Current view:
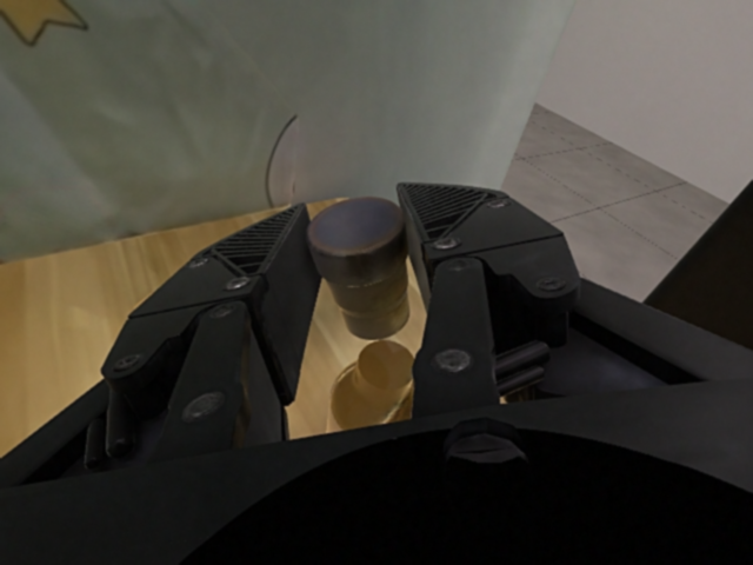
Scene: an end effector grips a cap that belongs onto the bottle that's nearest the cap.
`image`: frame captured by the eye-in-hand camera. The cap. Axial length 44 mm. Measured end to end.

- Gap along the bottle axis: 20.8 mm
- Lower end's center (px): (376, 314)
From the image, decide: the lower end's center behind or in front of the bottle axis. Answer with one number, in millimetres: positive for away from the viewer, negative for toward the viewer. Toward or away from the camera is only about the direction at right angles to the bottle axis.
6.9
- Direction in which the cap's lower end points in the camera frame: [0.18, 0.72, 0.67]
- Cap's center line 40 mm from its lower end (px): (355, 234)
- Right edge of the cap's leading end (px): (409, 315)
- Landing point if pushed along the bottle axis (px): (370, 345)
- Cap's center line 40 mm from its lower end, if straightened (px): (393, 234)
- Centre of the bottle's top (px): (387, 363)
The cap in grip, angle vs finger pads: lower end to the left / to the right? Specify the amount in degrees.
Right, 1 deg
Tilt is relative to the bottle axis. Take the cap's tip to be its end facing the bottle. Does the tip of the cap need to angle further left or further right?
Further left
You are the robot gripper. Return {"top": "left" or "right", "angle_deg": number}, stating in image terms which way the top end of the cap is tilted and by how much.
{"top": "left", "angle_deg": 18}
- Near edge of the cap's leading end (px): (370, 341)
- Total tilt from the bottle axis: 18 deg
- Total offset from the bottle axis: 11.2 mm
